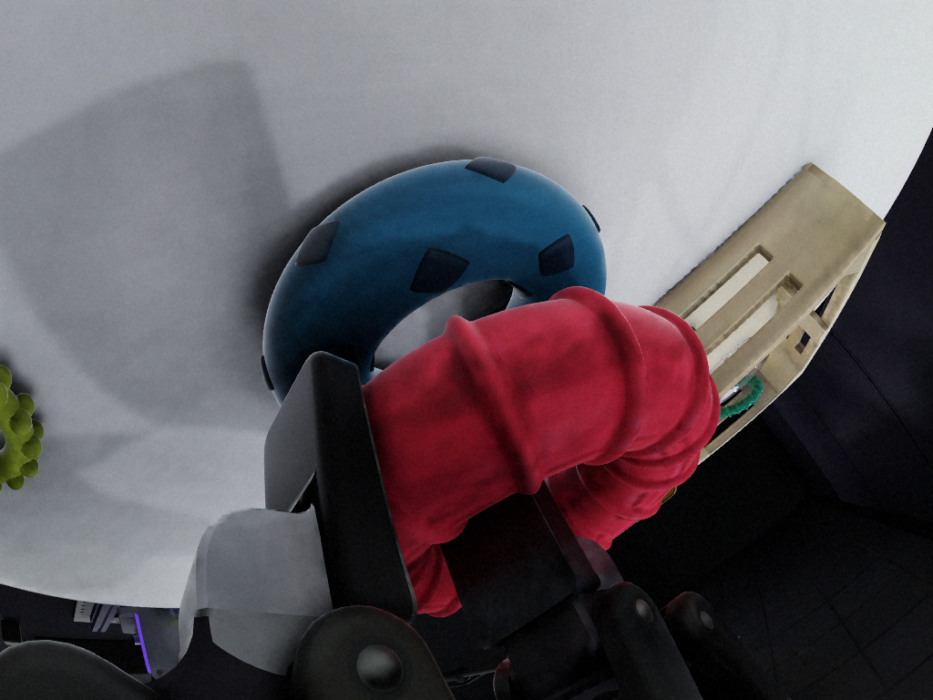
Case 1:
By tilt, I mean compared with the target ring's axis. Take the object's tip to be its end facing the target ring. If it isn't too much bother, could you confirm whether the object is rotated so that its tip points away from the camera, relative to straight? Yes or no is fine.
Yes
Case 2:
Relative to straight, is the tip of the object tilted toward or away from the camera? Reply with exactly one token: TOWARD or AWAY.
AWAY
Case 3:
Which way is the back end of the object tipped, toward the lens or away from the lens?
Toward the lens
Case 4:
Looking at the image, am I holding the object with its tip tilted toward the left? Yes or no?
No
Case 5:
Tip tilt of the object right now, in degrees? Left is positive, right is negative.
-2.0°
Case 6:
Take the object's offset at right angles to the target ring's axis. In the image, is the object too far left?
Yes
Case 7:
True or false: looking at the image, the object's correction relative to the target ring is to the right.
True
